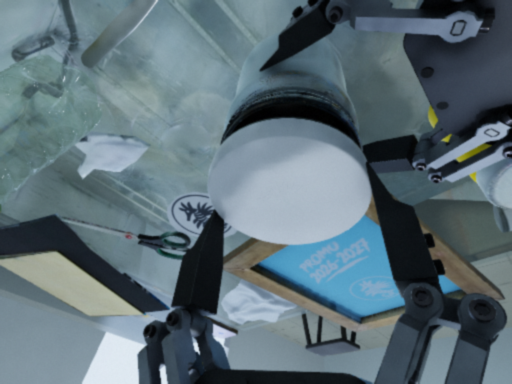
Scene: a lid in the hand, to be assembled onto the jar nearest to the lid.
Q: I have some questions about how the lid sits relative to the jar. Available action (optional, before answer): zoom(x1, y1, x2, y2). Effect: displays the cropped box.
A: zoom(170, 0, 430, 260)
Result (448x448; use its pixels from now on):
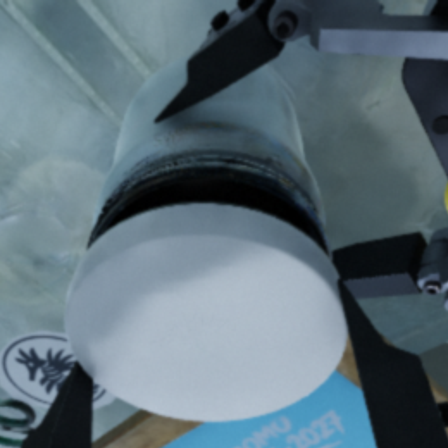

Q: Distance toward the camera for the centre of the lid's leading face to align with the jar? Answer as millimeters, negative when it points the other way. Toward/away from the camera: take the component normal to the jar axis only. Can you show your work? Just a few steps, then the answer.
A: Leading end at (201, 319), jar at (204, 288)
Gap along the axis ≈ 16.1 mm
Pushed straight on, it lands at (202, 288)
Its miss has a component of 0.2 px toward the camera
Scale that way ≈ 2.23 px/mm
Offset = 0.2 / 2.23 = 0.1 mm
So: -0.1

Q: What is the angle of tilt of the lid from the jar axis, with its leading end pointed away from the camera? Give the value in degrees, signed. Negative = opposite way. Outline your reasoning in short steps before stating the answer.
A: If it were straight, the lid would be seen about 42° from end-on
It's seen about 45° from end-on
Its rear end leans 45 - 42 = 3° away from the camera, so its leading end points toward the camera
So: -3
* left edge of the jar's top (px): (86, 287)
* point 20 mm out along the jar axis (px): (203, 327)
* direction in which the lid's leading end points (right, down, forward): [0.12, -0.73, 0.68]
